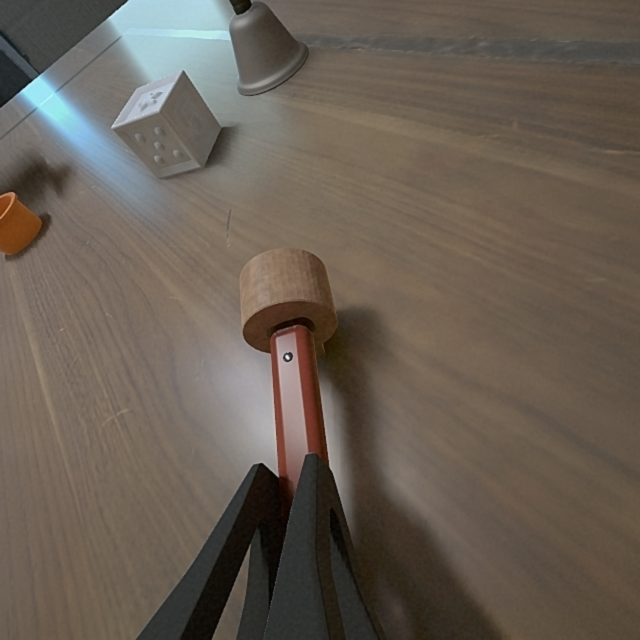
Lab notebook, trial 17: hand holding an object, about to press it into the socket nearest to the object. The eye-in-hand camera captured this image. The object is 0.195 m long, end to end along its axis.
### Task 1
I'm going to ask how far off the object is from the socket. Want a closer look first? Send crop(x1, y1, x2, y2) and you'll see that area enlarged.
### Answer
crop(180, 240, 410, 470)
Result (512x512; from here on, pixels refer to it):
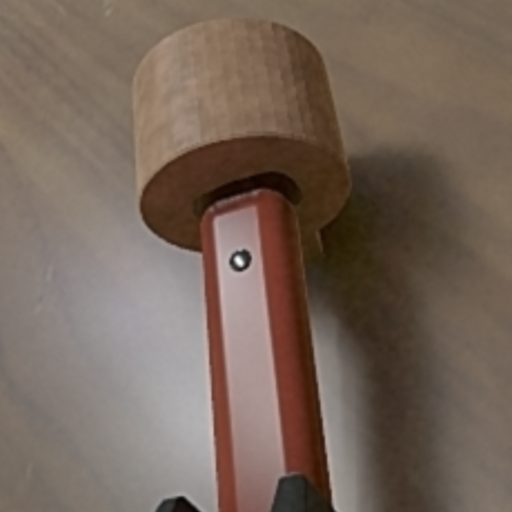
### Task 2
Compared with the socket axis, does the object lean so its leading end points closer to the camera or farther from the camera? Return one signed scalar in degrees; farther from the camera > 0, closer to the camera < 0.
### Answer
-7
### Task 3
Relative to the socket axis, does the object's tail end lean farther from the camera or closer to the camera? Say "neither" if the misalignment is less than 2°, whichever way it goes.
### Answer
Farther
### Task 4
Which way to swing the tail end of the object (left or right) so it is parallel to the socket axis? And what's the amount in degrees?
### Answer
Right, 2°
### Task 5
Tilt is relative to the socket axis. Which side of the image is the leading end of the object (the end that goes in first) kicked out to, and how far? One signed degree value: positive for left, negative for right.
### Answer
-2°
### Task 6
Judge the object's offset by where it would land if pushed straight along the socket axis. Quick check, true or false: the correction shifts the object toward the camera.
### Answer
False
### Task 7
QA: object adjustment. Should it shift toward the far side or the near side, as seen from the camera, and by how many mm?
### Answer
Far side, 2.3 mm
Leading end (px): [247, 199]
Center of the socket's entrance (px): [246, 201]
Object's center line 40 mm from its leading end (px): [268, 420]
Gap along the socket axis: 1.1 mm
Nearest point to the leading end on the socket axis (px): [247, 206]
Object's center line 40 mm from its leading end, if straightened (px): [276, 411]
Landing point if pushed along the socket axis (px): [246, 194]
